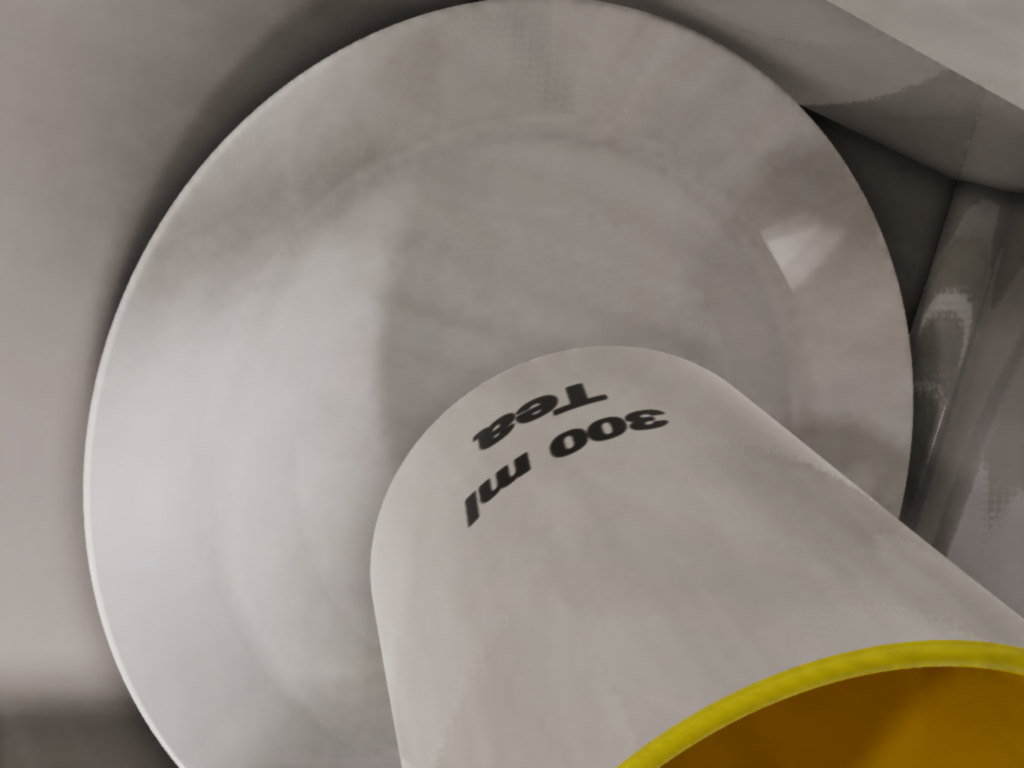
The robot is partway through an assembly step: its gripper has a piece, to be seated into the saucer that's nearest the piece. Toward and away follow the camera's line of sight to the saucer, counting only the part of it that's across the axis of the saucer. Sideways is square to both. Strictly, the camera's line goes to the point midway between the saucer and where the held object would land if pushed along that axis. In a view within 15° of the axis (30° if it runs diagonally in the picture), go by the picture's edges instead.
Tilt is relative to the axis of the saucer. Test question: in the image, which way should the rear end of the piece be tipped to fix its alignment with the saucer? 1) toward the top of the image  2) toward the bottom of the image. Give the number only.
1
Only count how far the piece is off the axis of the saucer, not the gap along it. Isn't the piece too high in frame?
No
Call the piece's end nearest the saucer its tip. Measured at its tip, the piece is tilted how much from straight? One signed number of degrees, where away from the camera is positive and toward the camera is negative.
+4°
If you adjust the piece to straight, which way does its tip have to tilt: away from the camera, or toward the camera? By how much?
Toward the camera, 4 degrees
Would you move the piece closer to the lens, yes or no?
No
